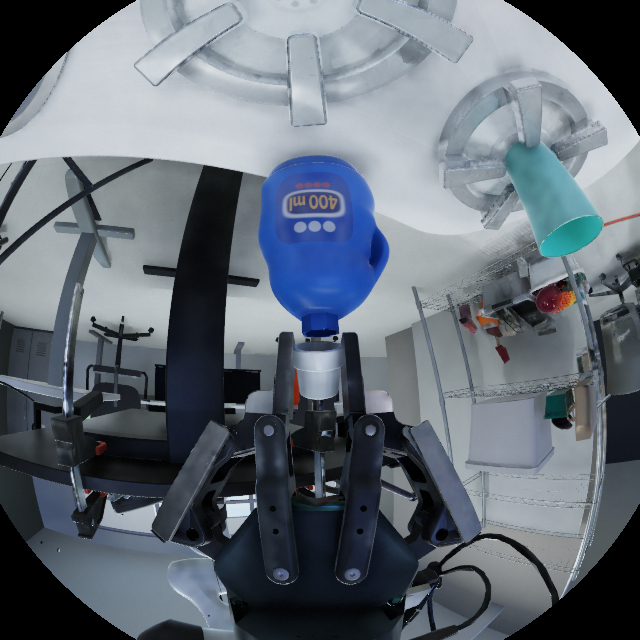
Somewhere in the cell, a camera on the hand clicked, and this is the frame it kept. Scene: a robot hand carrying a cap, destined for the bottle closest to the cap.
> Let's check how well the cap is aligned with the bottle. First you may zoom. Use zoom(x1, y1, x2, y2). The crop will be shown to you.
zoom(260, 290, 380, 410)
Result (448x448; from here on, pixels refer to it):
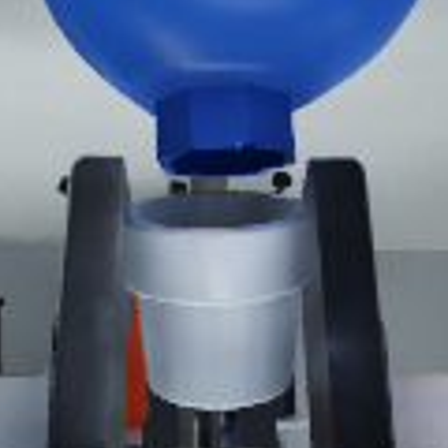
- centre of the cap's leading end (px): (215, 208)
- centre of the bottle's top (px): (227, 162)
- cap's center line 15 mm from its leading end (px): (219, 320)
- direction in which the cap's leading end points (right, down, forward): [-0.03, -0.99, -0.11]
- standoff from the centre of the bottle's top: 8 mm
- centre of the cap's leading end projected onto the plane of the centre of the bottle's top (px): (212, 148)
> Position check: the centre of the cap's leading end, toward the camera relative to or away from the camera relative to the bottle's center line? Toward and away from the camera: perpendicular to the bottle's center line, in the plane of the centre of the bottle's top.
toward
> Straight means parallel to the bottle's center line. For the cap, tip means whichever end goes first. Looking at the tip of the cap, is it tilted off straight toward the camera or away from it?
Toward
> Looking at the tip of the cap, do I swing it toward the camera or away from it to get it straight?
Away
